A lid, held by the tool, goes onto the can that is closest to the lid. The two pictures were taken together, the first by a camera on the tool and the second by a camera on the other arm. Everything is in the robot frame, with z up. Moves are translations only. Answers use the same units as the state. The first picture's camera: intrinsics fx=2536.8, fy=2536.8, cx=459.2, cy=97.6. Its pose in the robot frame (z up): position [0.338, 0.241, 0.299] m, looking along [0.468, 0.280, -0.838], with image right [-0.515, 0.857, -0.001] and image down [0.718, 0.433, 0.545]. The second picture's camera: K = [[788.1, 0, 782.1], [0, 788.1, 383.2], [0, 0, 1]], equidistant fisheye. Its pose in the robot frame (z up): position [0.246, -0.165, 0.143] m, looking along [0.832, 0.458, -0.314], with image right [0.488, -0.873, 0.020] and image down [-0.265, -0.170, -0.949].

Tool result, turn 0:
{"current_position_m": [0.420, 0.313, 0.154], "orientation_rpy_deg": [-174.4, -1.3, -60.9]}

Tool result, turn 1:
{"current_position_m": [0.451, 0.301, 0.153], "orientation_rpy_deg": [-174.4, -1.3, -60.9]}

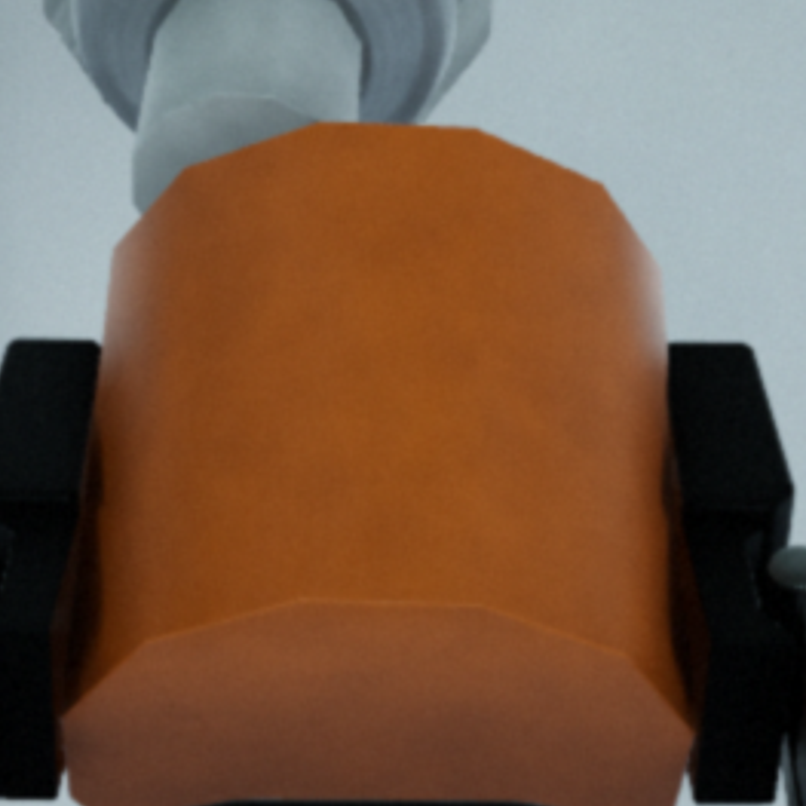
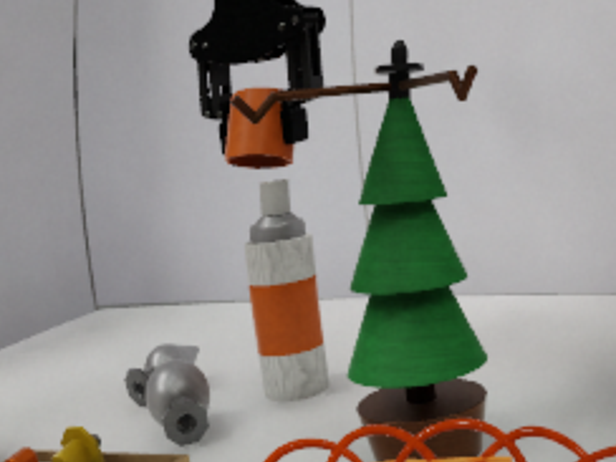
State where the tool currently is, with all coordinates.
[0.451, 0.301, 0.153]
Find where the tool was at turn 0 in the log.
[0.420, 0.313, 0.154]
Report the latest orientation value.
[-174.4, -1.3, -60.9]
